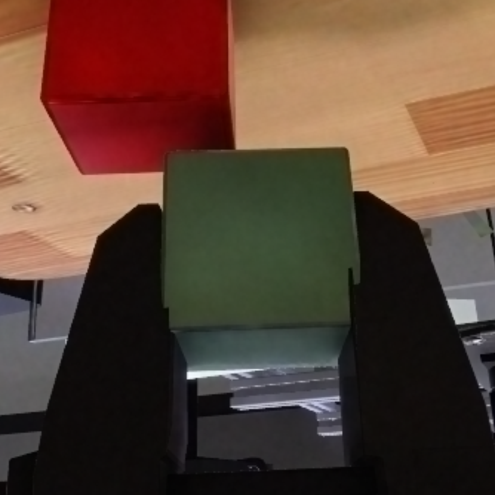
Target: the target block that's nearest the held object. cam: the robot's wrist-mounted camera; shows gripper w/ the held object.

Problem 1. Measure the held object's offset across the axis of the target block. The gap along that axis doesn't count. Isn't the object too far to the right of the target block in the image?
Yes

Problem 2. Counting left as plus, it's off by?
-19 mm

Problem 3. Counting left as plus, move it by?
19 mm

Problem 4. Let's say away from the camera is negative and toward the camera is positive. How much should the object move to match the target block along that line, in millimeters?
+1 mm

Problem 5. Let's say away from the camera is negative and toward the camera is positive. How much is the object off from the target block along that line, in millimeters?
-1 mm

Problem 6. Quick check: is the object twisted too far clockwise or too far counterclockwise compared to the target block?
clockwise

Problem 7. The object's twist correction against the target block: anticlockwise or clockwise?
The twist correction is anticlockwise.

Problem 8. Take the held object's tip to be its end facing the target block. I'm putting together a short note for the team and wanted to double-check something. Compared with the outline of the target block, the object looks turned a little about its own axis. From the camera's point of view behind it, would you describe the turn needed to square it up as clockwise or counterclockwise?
Counterclockwise
